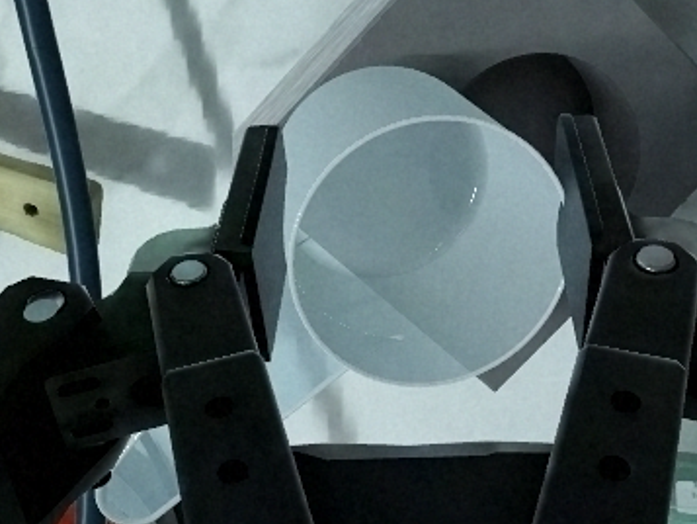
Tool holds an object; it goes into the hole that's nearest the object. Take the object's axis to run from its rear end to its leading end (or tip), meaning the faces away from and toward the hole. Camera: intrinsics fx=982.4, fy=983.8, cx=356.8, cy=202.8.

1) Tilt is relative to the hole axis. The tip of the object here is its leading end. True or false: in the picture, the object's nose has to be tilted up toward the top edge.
False

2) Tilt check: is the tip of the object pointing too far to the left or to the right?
left

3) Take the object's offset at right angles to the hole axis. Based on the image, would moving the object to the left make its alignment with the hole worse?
Yes

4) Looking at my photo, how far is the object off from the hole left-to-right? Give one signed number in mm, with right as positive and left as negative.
-35.9 mm
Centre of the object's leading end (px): (379, 171)
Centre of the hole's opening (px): (536, 161)
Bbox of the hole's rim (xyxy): [429, 52, 640, 264]
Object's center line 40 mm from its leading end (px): (423, 241)
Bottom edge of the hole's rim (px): (530, 264)
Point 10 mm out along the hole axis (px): (550, 173)
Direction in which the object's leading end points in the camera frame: [-0.17, -0.32, 0.93]
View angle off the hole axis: 23°
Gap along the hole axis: 7.8 mm
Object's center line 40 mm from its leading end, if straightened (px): (413, 232)
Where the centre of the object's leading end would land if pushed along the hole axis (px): (373, 162)
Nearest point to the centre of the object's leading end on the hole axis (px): (547, 170)
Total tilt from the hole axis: 3°
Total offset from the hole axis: 35.9 mm
